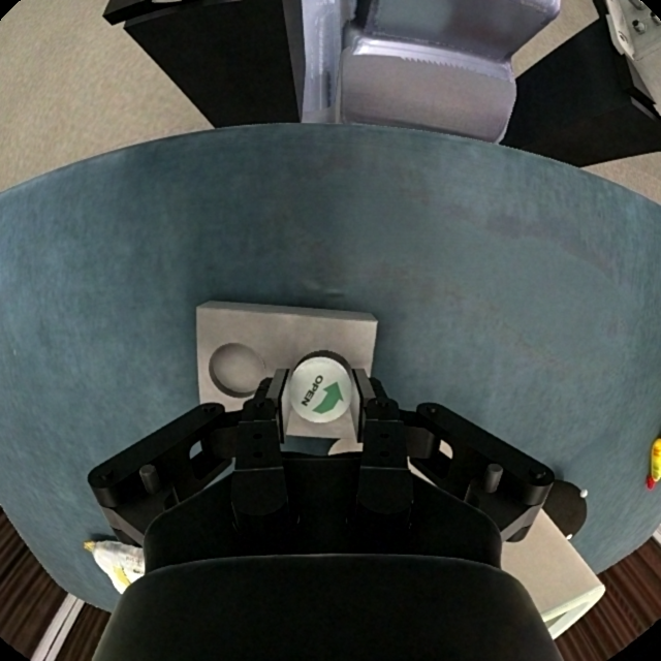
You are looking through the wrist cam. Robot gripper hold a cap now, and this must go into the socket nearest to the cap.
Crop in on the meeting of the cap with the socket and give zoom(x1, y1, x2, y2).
zoom(240, 310, 380, 450)
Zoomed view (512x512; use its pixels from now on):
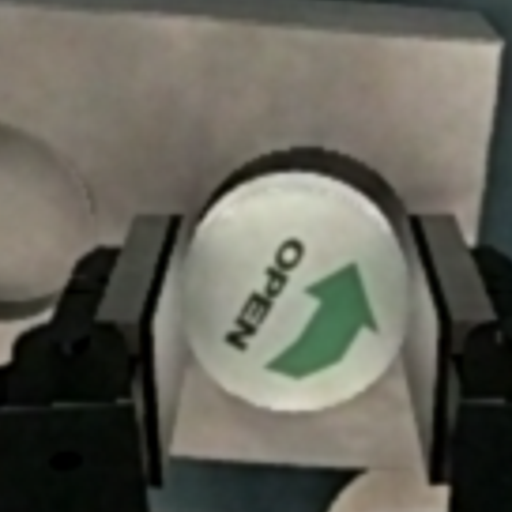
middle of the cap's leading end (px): (294, 281)
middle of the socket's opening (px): (304, 252)
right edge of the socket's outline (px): (414, 249)
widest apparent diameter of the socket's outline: 220 px
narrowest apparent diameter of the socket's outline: 200 px
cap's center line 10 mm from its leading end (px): (295, 296)
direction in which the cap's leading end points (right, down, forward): [-0.04, -0.03, 1.00]
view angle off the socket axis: 22.9°
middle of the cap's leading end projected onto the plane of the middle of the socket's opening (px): (294, 237)
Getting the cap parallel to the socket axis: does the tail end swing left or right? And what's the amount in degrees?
left, 0.3°
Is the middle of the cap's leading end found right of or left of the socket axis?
left
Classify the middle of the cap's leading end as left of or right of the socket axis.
left
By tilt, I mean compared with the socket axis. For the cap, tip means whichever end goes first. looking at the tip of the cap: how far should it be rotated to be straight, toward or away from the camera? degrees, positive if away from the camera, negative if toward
-12.5°
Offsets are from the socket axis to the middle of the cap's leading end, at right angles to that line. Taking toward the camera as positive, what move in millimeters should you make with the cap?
-2.7 mm
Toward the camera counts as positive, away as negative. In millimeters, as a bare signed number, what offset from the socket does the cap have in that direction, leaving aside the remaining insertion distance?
2.7
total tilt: 12.5°
